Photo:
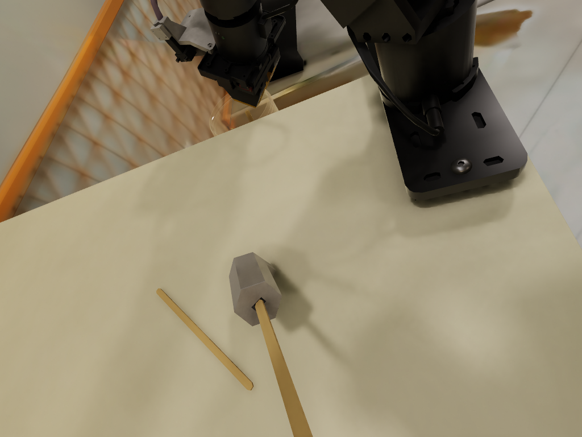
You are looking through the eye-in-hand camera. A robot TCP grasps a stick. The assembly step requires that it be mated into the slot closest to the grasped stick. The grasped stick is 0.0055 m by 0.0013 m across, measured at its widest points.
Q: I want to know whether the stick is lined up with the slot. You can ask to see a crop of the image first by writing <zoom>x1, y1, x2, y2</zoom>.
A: <zoom>230, 250, 330, 350</zoom>
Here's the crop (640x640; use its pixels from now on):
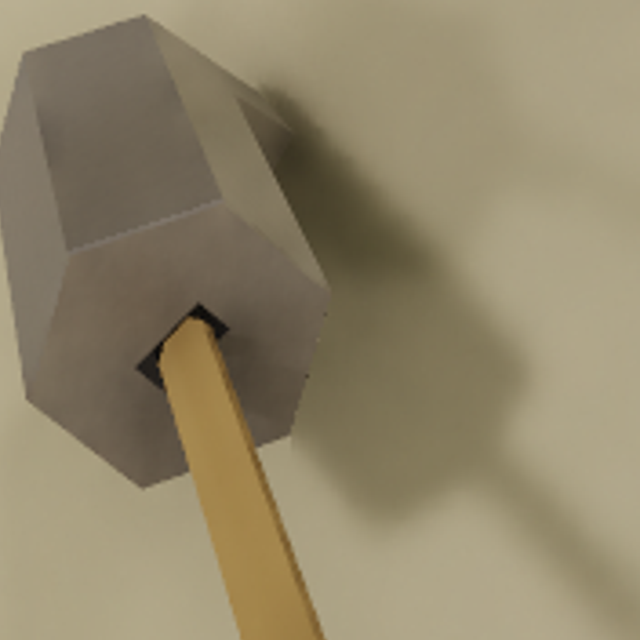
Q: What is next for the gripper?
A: Shift the stick 2.2 mm away from the viewer. Then push it straight in.
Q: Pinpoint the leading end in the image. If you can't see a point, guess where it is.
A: [181, 334]
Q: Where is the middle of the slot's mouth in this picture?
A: [182, 348]
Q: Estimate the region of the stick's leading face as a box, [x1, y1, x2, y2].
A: [157, 311, 204, 357]
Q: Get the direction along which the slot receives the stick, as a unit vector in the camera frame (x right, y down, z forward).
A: [-0.26, -0.21, 0.94]
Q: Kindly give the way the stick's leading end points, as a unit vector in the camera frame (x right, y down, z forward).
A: [-0.26, -0.20, 0.94]
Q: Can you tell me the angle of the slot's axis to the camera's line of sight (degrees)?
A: 30
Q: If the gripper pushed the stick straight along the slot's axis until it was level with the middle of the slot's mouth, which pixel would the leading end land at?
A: [178, 327]
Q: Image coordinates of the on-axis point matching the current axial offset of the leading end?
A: [184, 355]
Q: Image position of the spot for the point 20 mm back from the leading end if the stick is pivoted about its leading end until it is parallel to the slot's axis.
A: [218, 451]
